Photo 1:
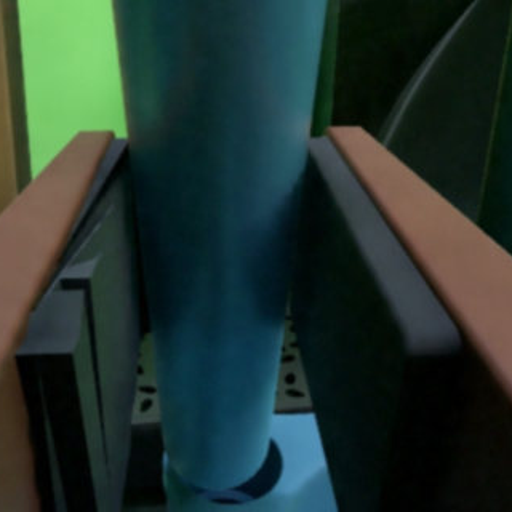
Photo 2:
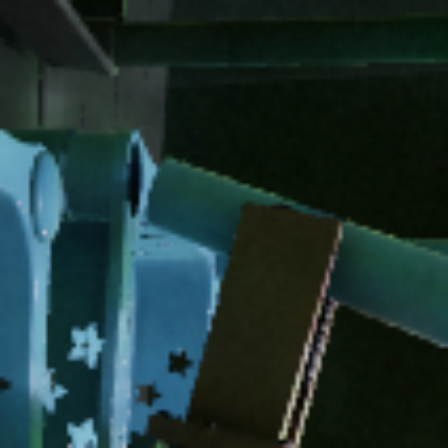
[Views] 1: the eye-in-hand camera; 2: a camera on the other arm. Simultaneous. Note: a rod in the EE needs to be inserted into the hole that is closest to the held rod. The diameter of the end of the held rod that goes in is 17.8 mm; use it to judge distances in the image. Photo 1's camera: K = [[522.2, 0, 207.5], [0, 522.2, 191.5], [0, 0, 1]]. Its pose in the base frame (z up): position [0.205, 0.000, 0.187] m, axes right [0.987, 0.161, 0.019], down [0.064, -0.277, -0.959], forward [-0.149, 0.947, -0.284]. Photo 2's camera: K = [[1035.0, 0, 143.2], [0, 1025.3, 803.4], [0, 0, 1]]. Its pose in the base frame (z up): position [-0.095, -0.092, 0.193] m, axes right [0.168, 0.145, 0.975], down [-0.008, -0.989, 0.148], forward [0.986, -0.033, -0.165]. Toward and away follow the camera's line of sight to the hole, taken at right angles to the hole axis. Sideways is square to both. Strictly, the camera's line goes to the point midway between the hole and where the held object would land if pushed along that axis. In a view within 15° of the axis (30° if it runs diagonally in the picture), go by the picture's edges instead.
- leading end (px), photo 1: (216, 440)
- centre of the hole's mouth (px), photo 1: (227, 456)
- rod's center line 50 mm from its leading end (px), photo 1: (217, 191)
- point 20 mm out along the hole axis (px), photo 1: (231, 360)
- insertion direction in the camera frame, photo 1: [-0.02, 0.96, 0.28]
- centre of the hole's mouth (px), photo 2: (135, 178)
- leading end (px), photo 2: (156, 191)
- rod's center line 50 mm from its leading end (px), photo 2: (318, 253)
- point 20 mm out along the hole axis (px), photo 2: (204, 181)
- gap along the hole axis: 7 mm
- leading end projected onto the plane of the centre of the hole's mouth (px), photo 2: (132, 189)
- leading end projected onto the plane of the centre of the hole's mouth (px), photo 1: (215, 474)

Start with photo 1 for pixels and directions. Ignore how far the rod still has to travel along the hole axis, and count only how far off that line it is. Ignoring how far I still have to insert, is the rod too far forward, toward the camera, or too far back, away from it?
It's too far forward.

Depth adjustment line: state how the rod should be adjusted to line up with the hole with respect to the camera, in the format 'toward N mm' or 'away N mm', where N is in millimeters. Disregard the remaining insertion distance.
away 4 mm

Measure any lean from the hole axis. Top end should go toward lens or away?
away

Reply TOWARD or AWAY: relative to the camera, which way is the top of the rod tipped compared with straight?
TOWARD

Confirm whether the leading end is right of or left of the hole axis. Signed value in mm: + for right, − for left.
-2

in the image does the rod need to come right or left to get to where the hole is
right

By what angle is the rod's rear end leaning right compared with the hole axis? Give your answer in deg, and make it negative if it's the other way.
0
